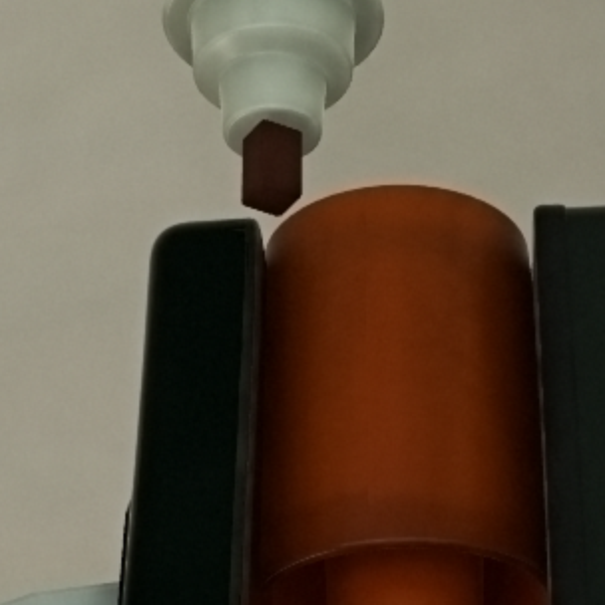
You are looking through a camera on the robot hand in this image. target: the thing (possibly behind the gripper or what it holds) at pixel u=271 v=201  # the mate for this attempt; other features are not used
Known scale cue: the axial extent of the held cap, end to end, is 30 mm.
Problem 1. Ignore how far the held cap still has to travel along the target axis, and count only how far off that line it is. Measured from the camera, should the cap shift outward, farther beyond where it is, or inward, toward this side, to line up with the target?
Outward

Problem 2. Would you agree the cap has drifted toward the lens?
Yes

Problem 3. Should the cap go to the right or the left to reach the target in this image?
The left

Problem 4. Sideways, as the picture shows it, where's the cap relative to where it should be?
Too far right

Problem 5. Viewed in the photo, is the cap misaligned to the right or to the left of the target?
Right
